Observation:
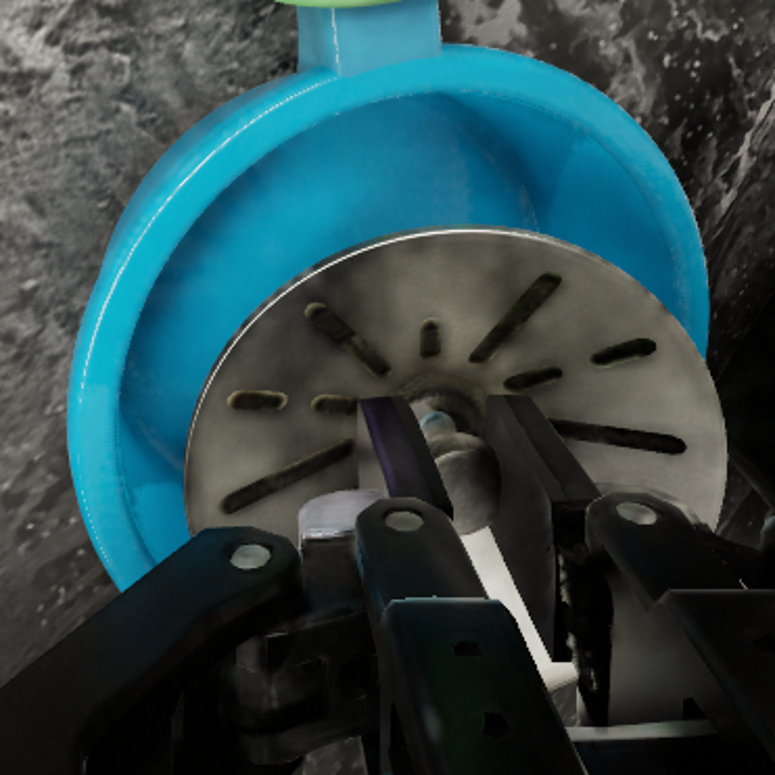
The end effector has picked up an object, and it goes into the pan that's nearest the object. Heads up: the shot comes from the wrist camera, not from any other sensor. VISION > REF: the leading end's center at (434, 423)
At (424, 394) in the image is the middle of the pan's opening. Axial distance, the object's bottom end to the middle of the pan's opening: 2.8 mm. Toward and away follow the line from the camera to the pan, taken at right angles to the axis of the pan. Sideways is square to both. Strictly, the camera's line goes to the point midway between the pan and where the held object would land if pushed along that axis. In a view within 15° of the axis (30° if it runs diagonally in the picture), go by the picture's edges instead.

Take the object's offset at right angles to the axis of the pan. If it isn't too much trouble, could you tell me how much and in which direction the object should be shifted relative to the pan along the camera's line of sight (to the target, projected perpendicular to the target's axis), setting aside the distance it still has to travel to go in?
3.7 mm toward the camera

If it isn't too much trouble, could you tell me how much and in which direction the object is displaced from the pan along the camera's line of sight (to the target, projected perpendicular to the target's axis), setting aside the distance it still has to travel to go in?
3.7 mm away from the camera

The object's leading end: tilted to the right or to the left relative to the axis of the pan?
Right

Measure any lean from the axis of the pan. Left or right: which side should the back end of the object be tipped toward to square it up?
Right

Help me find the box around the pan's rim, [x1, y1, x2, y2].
[117, 91, 682, 663]

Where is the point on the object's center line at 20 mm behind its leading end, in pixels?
(456, 492)

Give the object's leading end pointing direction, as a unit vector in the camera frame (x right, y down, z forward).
[-0.01, -0.25, 0.97]

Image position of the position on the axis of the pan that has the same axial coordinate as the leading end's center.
(431, 401)

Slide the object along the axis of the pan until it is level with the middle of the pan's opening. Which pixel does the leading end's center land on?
(427, 415)

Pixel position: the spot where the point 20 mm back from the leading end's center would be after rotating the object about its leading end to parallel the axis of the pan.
(494, 488)
